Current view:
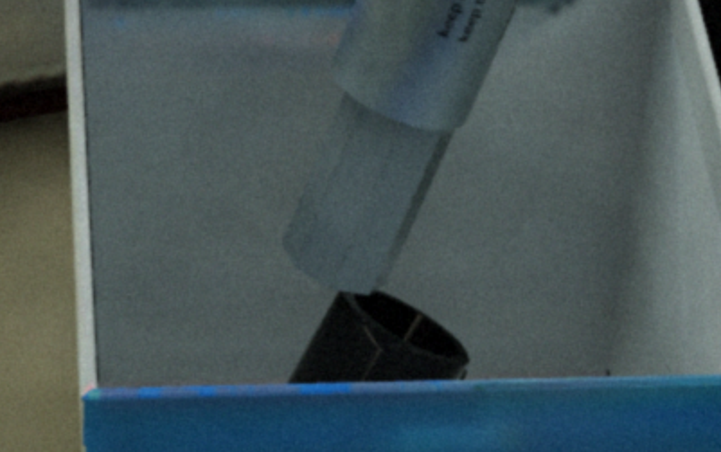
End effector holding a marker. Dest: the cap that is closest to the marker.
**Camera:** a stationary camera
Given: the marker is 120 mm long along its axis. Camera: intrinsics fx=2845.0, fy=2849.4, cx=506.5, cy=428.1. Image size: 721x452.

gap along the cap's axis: 5 mm
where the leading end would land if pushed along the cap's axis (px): x=319, y=288
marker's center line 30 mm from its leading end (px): x=409, y=87
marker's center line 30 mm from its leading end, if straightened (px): x=436, y=86
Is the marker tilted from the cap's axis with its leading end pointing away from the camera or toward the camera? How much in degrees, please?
away, 13°
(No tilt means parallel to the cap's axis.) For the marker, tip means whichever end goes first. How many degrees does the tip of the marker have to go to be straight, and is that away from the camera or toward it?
13°, toward the camera
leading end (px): x=334, y=262
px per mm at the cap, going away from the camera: 1.7
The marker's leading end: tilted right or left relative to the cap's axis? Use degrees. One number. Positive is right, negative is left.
6
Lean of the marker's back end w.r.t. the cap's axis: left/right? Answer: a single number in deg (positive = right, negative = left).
-6
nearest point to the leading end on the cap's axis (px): x=421, y=297
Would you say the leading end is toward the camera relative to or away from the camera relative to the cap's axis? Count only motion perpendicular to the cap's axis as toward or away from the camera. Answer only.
toward
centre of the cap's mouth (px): x=406, y=323
